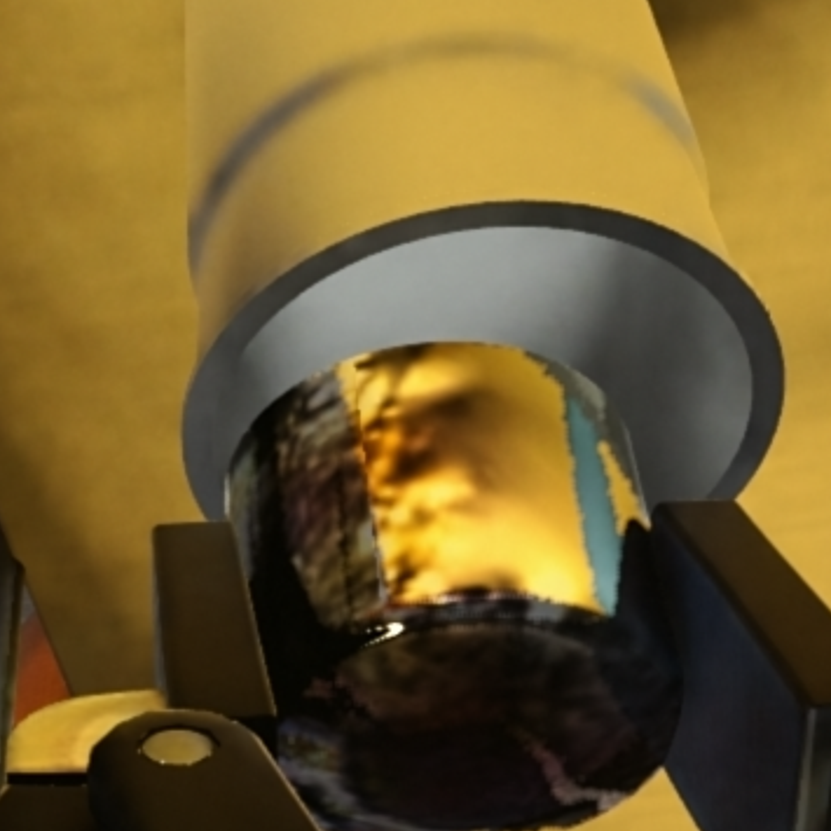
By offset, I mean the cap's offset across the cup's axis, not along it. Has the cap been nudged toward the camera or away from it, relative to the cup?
Toward it
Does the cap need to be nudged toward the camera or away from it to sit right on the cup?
Away from it
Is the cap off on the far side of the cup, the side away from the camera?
No
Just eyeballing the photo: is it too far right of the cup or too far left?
It's too far left.
